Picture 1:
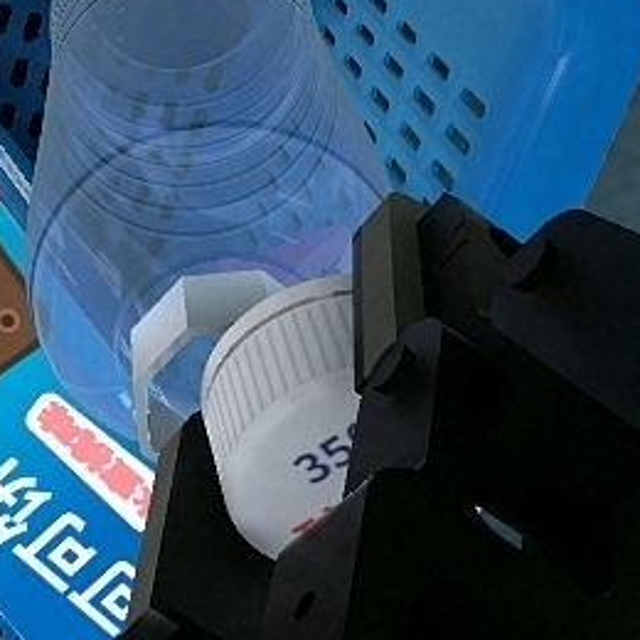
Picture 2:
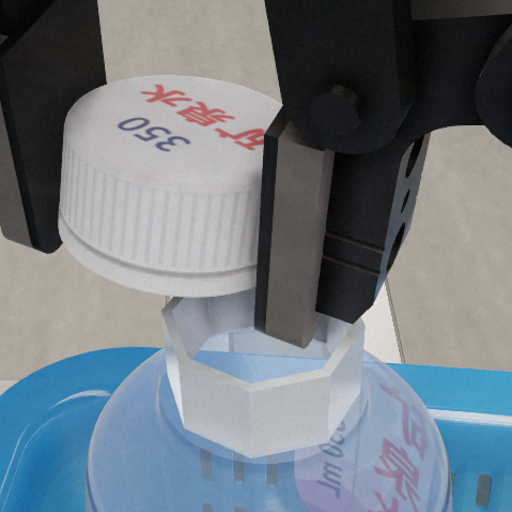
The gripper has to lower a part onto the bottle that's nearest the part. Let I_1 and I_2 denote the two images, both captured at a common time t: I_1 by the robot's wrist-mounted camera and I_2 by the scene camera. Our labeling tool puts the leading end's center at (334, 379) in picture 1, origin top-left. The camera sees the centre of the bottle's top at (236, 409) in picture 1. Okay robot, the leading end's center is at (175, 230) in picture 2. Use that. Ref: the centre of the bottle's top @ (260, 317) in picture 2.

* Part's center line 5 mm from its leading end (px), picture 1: (344, 407)
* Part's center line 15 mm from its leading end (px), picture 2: (186, 134)
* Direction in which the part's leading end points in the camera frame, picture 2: [-0.05, 0.83, 0.55]
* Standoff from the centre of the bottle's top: 8.3 mm
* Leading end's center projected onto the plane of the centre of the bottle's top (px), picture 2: (179, 275)
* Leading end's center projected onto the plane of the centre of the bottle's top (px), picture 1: (325, 343)
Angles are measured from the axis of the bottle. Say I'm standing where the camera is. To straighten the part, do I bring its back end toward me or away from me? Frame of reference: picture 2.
Toward
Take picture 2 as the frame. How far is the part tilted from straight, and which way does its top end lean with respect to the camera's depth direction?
7 degrees, top end away from the camera
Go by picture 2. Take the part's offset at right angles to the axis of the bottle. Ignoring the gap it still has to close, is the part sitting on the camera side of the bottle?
No
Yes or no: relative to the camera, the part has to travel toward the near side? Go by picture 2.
Yes
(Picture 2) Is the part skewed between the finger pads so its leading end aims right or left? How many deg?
0°
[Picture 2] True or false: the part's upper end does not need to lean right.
true
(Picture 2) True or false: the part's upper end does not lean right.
false
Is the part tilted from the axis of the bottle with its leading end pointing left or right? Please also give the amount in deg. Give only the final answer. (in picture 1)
Left, 4°
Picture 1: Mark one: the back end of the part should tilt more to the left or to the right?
left
